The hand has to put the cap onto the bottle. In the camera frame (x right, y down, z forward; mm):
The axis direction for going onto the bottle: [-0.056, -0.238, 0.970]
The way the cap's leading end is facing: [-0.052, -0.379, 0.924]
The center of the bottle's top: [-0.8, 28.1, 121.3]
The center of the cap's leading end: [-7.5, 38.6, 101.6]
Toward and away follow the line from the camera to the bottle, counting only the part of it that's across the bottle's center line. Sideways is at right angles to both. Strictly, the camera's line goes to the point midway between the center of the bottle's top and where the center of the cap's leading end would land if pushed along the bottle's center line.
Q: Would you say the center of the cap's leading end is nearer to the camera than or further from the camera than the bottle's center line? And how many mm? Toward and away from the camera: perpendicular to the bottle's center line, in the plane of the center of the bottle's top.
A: 5 mm further
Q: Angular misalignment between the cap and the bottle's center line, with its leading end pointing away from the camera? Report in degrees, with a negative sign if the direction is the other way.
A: -8.5
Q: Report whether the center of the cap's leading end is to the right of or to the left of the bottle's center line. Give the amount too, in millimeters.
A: 8 mm left
